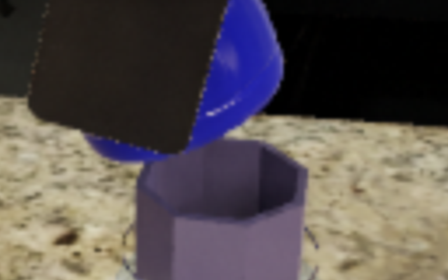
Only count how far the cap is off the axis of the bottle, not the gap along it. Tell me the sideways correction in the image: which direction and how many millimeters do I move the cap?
Right, 5.3 mm
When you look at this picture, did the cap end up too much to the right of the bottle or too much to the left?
left
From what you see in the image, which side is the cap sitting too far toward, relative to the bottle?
The left
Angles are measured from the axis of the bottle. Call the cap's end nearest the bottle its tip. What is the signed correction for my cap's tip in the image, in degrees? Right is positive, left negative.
-24°
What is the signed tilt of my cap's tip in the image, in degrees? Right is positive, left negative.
24°
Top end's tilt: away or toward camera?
away
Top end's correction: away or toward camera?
toward
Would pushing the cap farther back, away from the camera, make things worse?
Yes
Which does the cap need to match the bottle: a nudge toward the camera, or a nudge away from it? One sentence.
It needs a nudge toward the camera.
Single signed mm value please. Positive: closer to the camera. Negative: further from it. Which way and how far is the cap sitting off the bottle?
-2.2
